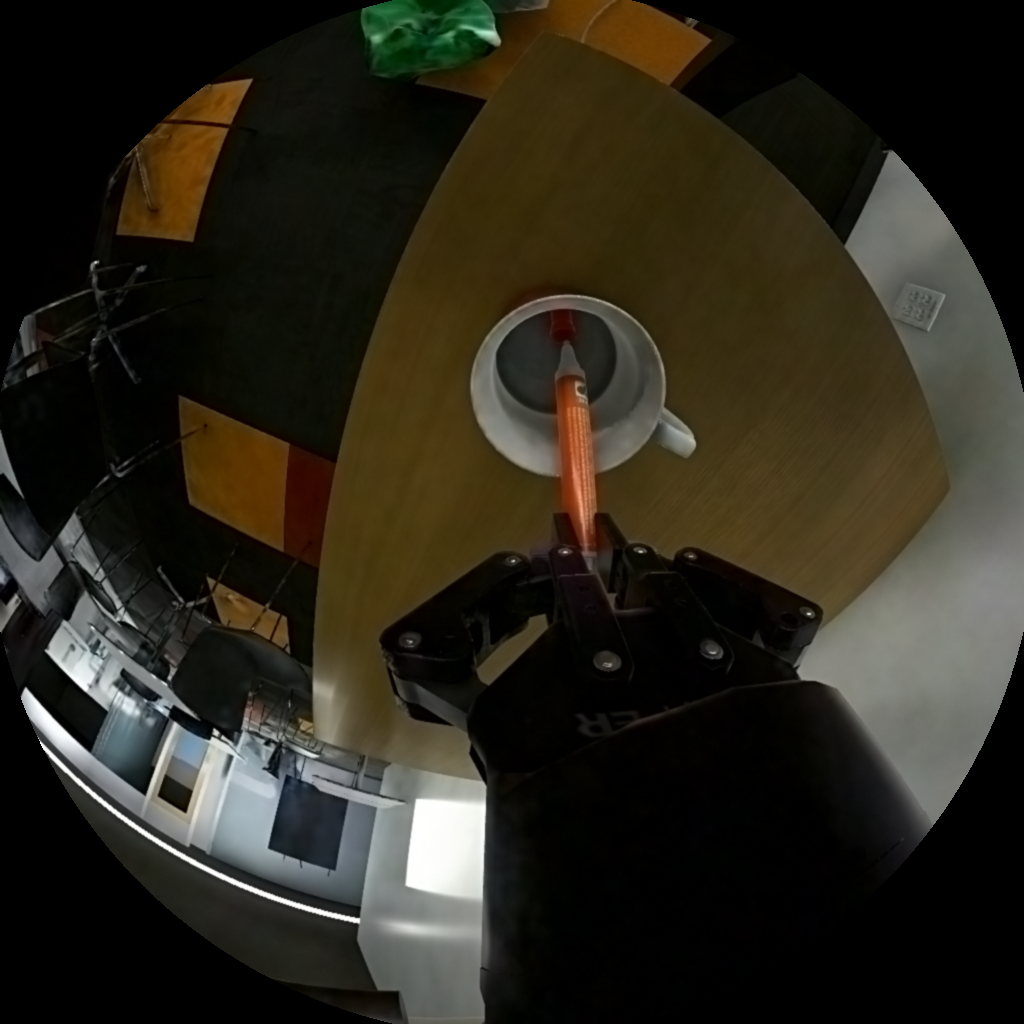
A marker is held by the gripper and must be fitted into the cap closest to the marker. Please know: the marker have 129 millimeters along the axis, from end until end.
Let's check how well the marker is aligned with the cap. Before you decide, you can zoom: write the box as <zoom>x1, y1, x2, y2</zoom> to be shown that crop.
<zoom>510, 290, 610, 390</zoom>
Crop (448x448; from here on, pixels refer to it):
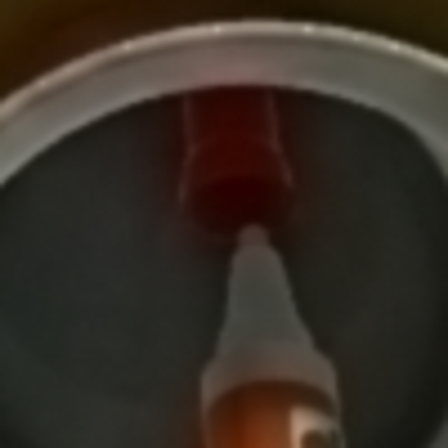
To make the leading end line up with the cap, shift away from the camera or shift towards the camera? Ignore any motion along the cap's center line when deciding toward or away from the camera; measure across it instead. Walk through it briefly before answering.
Leading end at (252, 230), cap at (238, 206)
Gap along the axis ≈ 6.2 mm
Pushed straight in, it lands at (249, 195)
Its miss has a component of 9.9 px towards the camera
Scale that way ≈ 4.73 px/mm
Offset = 9.9 / 4.73 = 2.1 mm
So: Away
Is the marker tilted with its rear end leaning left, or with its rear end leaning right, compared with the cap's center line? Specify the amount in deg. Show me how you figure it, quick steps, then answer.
Leading end at (252, 230)
30 mm back along its center line: (271, 415)
If it were straight, that would be at (268, 416)
The difference has a component of 2.9 px right
At about 8.2 px/mm, that's 2.9 / 8.2 = 0.4 mm
Its rear end leans asin(0.4 / 30) = 1° that way, so its leading end points left
So: Right, 1 degree
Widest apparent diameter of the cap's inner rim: 95 px
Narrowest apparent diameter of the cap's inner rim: 60 px
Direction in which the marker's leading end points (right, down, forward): [0.00, -0.97, 0.24]
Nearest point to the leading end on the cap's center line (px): (241, 240)
